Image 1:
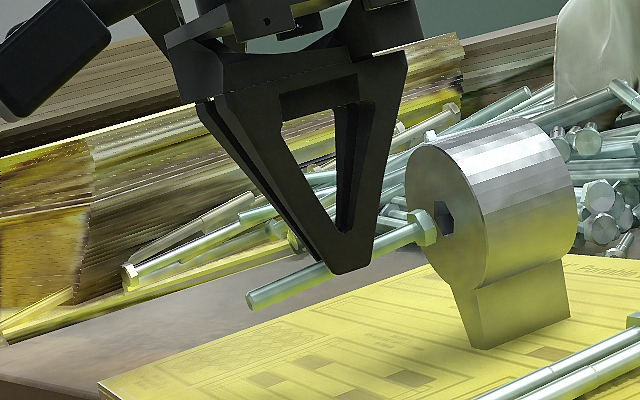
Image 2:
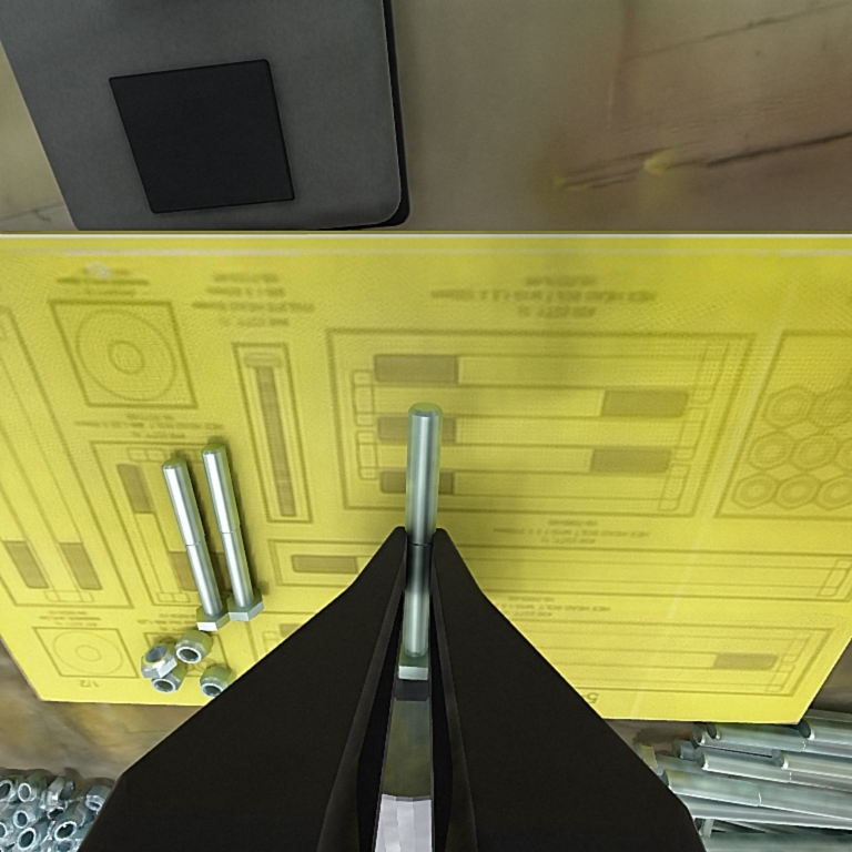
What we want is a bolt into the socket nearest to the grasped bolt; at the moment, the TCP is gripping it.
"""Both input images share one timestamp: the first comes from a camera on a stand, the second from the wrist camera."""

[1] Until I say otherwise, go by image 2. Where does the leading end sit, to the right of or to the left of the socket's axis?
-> right
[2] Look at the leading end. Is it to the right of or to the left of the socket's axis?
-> right
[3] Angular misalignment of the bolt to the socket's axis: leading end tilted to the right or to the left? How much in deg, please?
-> 3° left
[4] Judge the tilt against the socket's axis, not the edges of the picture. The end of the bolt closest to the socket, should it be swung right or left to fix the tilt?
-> It should be swung right.
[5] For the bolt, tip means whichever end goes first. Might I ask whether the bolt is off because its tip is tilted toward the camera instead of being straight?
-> Yes
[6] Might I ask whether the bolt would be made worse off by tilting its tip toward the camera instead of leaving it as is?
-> Yes
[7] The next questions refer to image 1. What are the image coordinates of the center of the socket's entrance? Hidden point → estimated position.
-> (443, 218)
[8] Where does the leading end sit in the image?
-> (428, 224)
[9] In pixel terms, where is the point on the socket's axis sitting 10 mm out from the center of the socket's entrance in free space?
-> (421, 226)
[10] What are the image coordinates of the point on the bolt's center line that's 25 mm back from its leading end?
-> (370, 249)
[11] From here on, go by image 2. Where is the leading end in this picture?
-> (414, 660)
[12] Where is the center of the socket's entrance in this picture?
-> (412, 676)
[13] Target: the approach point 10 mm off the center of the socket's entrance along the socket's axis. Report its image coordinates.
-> (412, 653)
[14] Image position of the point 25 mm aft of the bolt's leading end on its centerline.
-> (417, 589)
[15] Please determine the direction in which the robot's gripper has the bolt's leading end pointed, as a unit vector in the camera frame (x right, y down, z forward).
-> [-0.04, 0.93, 0.37]
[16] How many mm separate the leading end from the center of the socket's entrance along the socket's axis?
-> 6.6 mm
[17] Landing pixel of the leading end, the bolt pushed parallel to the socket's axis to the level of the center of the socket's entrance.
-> (415, 675)
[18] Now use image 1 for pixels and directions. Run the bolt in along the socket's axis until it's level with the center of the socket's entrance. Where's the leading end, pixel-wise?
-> (443, 219)
